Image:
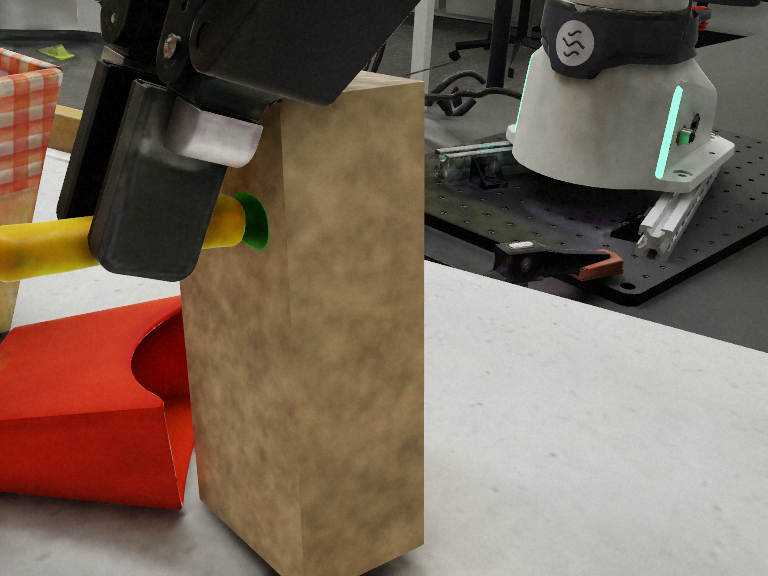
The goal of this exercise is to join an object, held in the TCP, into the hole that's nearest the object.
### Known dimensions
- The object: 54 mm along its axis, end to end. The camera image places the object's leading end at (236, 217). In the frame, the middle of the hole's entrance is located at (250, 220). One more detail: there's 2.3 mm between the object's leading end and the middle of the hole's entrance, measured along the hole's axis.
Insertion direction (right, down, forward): [0.80, -0.22, 0.56]
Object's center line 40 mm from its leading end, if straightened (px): (60, 253)
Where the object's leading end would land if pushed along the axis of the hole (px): (245, 215)
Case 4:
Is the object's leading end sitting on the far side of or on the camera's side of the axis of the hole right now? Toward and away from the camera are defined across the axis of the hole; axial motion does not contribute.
Far side
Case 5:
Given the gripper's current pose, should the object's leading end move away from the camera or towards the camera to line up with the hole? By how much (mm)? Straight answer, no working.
Towards, 1.9 mm
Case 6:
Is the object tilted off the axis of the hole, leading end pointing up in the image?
No
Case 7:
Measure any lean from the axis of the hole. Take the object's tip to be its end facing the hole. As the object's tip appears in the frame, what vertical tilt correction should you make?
Tip tilted up
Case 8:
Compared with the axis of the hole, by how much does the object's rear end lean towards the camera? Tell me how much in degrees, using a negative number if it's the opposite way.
1
